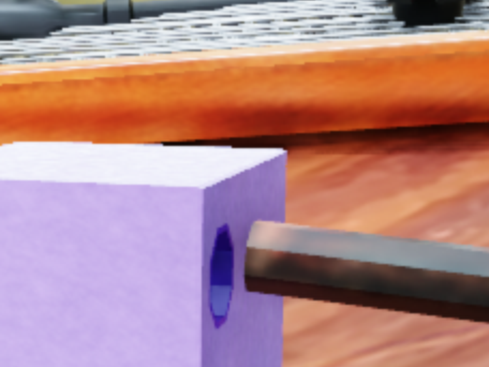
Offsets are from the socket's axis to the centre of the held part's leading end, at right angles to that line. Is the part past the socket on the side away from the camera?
No

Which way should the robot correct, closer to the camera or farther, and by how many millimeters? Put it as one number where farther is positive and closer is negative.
+1.7 mm

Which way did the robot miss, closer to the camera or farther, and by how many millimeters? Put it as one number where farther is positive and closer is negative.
-1.7 mm

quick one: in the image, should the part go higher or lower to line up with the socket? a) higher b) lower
b

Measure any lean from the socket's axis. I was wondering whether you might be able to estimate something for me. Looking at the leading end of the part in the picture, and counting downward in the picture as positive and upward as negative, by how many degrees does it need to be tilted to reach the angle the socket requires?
+3.9°

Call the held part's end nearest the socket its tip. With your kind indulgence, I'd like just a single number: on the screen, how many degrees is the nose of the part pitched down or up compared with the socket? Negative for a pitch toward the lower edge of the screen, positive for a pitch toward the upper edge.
+3.9°
